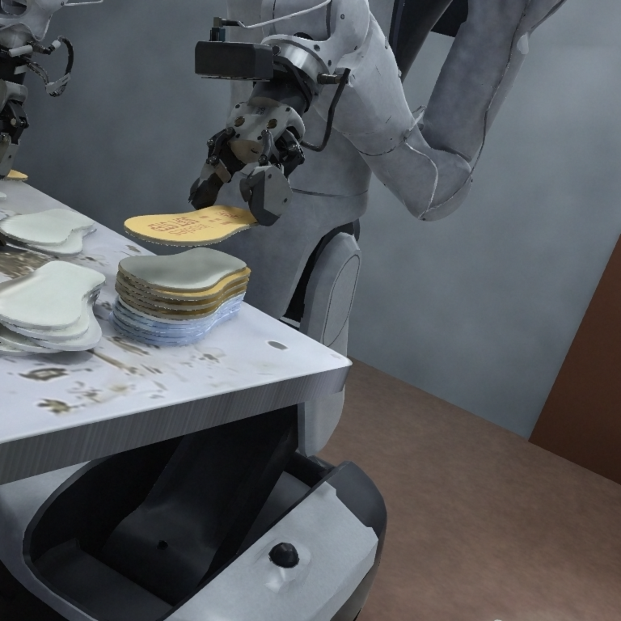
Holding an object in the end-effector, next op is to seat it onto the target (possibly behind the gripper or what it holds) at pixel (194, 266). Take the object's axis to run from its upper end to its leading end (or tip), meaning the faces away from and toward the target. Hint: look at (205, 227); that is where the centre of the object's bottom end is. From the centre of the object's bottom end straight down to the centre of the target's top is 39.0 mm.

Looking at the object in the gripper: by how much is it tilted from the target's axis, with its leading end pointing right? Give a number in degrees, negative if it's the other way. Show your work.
Leading end at (205, 227)
10 mm back along its center line: (206, 216)
If it were straight, that would be at (208, 216)
The difference has a component of 1.4 px left
At about 1.1 px/mm, that's 1.4 / 1.1 = 1.3 mm
Its upper end leans asin(1.3 / 10) = 7° that way, so its leading end points right
Final answer: 7
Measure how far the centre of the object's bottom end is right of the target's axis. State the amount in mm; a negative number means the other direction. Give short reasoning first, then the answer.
Leading end at (205, 227), target at (194, 266)
Gap along the axis ≈ 39.0 mm
Pushed straight on, it lands at (193, 266)
Its miss has a component of 1.0 px left
Scale that way ≈ 1.08 px/mm
Offset = 1.0 / 1.08 = 0.9 mm
Final answer: -0.9
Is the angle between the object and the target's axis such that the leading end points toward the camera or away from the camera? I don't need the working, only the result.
Away
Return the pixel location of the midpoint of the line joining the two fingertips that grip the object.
(223, 215)
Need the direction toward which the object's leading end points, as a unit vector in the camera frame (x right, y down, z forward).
[-0.20, 0.93, 0.30]
